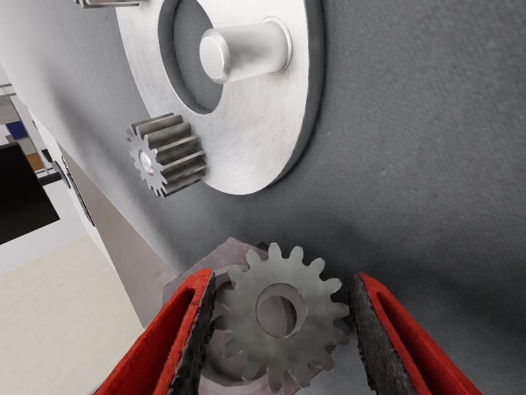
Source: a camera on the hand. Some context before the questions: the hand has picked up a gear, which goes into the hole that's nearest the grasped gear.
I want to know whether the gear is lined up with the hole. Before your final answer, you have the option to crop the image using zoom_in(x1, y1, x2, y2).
zoom_in(160, 95, 460, 395)
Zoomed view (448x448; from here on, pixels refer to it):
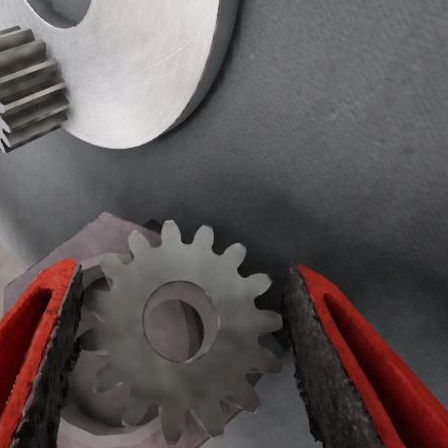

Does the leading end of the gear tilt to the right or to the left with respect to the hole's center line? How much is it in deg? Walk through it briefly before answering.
Leading end at (174, 330)
20 mm back along its center line: (179, 322)
If it were straight, that would be at (160, 324)
The difference has a component of 18.5 px to the right
At about 4.61 px/mm, that's 18.5 / 4.61 = 4.0 mm
Its rear end leans asin(4.0 / 20) = 12° that way, so its leading end points to the left
Final answer: left, 12 degrees

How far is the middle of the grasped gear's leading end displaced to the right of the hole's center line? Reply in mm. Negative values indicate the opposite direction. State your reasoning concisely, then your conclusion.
Leading end at (174, 330), hole at (110, 341)
Gap along the axis ≈ 7.9 mm
Pushed straight in, it lands at (178, 332)
Its miss has a component of 68.3 px to the right
Scale that way ≈ 3.56 px/mm
Offset = 68.3 / 3.56 = 19.2 mm
Final answer: 19.2

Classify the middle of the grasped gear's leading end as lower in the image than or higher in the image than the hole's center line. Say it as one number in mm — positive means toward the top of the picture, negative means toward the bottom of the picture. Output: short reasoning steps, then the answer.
Leading end at (174, 330), hole at (110, 341)
Gap along the axis ≈ 7.9 mm
Pushed straight in, it lands at (178, 332)
Its miss has a component of 8.8 px toward the top of the picture
Scale that way ≈ 3.97 px/mm
Offset = 8.8 / 3.97 = 2.2 mm
Final answer: 2.2

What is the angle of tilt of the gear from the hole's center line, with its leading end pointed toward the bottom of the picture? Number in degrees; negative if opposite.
1

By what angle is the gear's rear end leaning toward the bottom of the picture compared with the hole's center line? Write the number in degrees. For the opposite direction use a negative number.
-1

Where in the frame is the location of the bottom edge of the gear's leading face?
(176, 429)

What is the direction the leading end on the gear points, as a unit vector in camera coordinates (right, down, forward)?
[-0.01, 0.45, 0.89]

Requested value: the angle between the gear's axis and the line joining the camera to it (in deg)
5 degrees

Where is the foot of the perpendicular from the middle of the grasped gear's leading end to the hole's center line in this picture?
(101, 340)
